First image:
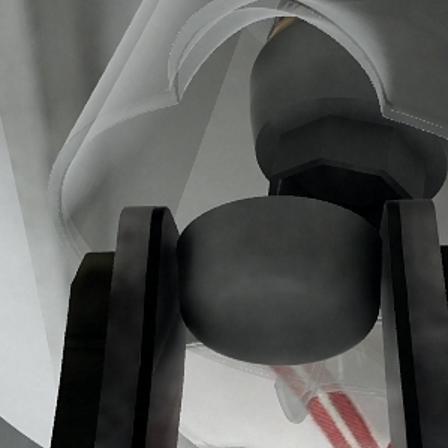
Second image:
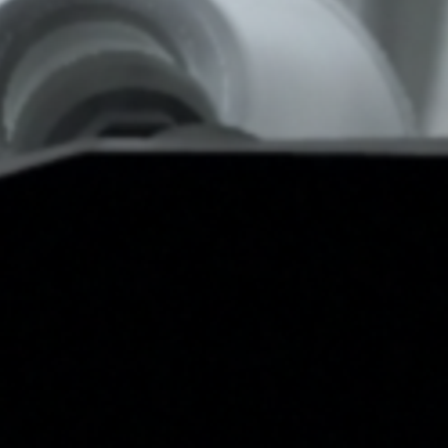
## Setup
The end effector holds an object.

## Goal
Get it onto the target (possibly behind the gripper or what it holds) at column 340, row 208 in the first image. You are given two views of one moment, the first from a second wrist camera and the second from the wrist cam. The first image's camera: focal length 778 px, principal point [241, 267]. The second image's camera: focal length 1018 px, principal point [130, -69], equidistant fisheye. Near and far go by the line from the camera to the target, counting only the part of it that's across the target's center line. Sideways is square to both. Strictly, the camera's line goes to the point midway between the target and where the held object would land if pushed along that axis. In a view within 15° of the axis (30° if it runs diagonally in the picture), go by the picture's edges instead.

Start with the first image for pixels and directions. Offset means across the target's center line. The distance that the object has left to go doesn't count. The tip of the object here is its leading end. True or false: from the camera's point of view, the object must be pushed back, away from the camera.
True
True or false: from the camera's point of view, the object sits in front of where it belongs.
True
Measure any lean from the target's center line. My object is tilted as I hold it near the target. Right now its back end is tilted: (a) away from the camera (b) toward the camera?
b
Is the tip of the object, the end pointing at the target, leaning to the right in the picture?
No
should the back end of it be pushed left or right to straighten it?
left
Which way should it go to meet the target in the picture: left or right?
Right
